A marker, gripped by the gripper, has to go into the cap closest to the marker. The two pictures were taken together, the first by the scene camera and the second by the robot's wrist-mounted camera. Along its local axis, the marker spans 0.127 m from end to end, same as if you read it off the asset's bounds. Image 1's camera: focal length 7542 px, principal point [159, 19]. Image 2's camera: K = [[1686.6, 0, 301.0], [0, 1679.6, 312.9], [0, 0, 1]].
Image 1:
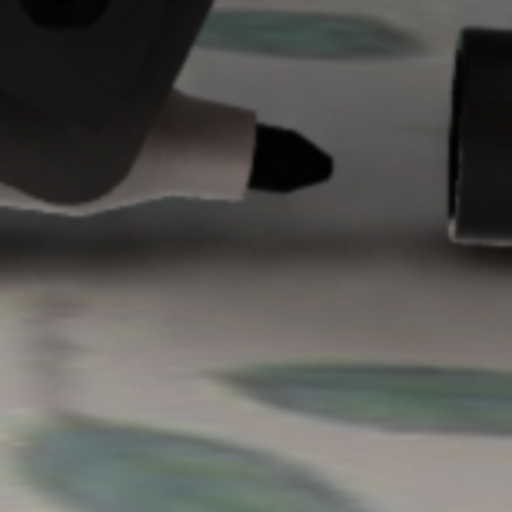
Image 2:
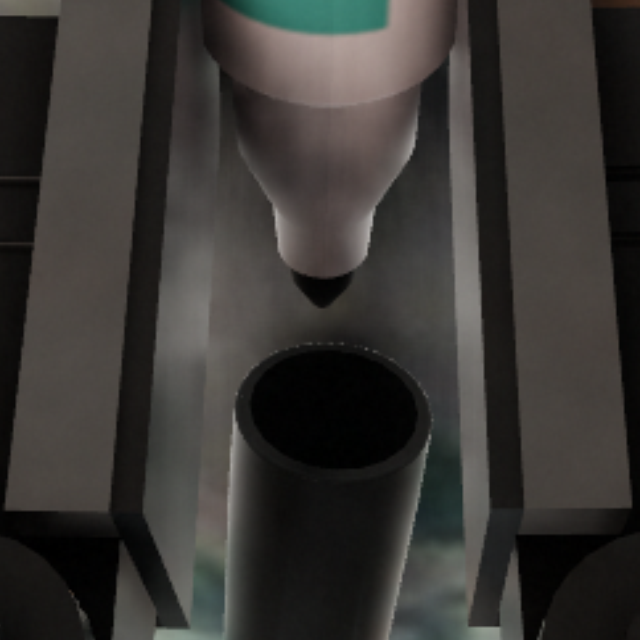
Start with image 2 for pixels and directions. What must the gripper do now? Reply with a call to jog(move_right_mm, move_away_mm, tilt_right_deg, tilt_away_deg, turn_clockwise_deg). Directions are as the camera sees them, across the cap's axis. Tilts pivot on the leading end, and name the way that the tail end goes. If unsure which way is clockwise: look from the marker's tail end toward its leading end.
jog(1.9, -2.4, 3, 8, 0)
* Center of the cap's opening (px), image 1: [455, 134]
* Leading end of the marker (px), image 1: [331, 168]
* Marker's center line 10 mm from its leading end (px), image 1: [191, 146]
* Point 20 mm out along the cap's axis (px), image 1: [172, 122]
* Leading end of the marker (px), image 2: [321, 300]
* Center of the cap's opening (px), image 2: [333, 407]
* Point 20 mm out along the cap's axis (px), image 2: [359, 203]
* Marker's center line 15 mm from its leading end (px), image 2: [325, 154]
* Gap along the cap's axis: 9 mm
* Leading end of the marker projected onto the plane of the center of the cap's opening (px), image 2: [312, 383]
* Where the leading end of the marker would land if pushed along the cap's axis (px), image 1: [454, 174]
